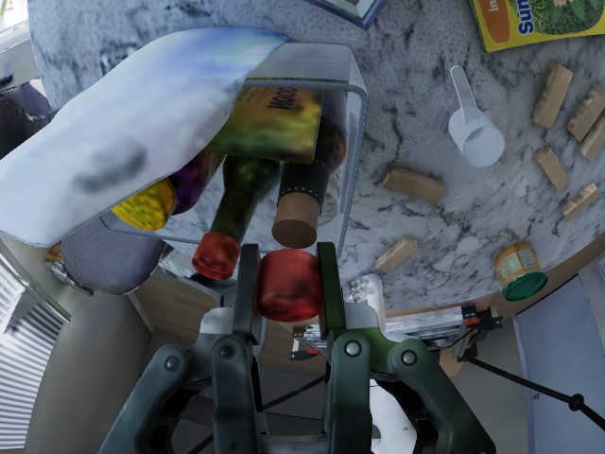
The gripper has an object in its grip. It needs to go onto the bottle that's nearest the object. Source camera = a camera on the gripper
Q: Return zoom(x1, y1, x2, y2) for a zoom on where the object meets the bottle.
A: zoom(210, 170, 370, 330)
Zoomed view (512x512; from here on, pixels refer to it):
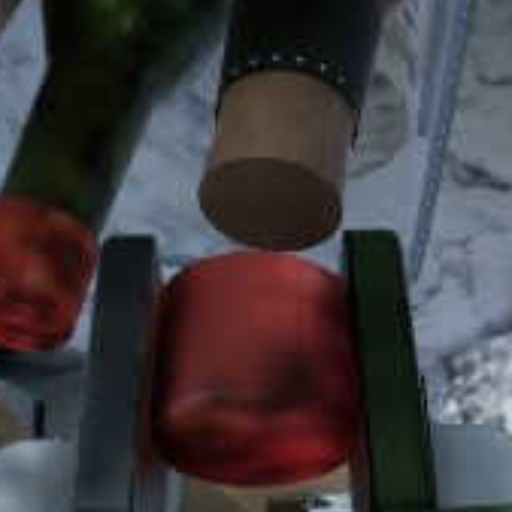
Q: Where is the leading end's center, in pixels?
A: (254, 310)
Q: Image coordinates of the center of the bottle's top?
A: (269, 207)
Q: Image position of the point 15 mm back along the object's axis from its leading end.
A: (255, 411)
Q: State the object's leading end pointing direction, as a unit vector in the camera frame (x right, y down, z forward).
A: [-0.04, -0.73, 0.69]
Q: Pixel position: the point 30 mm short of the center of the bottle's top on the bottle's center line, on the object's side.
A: (234, 391)
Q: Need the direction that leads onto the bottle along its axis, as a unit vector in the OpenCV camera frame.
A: [0.12, -0.74, 0.67]
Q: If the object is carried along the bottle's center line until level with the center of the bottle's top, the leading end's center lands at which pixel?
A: (273, 208)
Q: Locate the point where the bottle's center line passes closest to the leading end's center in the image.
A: (250, 309)
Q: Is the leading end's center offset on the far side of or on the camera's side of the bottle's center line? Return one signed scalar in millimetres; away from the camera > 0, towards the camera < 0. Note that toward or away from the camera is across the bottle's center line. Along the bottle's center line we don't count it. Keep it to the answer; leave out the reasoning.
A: 0.1
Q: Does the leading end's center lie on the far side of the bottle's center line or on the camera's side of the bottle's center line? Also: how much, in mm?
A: 0.1 mm to the far side
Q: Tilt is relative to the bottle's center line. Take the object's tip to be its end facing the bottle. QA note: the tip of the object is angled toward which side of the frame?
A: Left
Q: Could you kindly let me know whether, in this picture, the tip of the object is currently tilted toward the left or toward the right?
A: The tip is tilted toward the left.
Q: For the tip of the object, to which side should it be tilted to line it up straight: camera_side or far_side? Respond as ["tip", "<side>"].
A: ["tip", "camera_side"]
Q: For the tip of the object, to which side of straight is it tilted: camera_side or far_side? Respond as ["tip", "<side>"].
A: ["tip", "far_side"]
